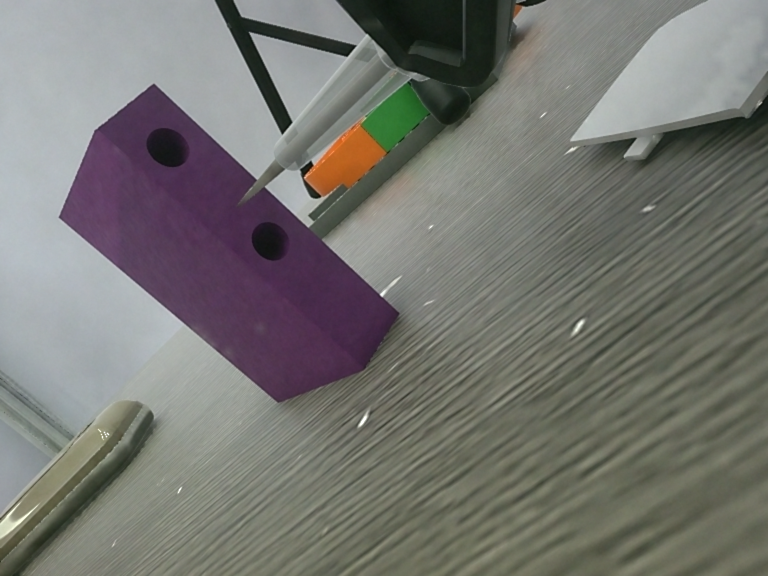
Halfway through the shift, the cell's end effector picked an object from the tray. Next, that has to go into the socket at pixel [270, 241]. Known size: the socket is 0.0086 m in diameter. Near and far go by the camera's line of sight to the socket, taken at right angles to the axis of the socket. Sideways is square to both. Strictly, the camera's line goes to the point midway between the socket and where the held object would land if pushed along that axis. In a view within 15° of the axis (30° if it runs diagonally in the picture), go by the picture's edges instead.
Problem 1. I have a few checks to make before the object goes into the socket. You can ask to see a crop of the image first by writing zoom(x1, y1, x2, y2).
zoom(100, 80, 310, 290)
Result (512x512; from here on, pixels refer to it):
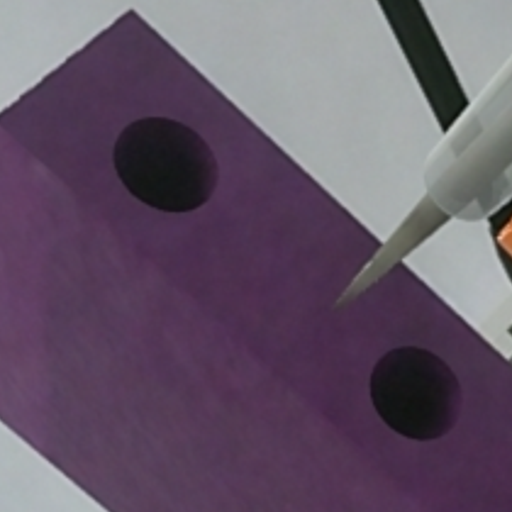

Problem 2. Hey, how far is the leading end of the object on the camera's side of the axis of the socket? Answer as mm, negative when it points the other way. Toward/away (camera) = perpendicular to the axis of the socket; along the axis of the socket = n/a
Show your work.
Leading end at (344, 299), socket at (416, 393)
Gap along the axis ≈ 2.7 mm
Pushed straight in, it lands at (332, 311)
Its miss has a component of 2.7 px towards the camera
Scale that way ≈ 10.01 px/mm
Offset = 2.7 / 10.01 = 0.3 mm
Final answer: +0.3

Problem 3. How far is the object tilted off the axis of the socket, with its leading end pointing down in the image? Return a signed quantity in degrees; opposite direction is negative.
-1

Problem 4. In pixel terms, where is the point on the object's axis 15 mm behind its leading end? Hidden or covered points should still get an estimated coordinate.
(416, 228)

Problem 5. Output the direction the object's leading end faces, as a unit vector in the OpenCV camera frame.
[-0.53, 0.26, 0.80]

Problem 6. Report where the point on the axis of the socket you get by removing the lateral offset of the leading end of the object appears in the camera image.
(429, 382)
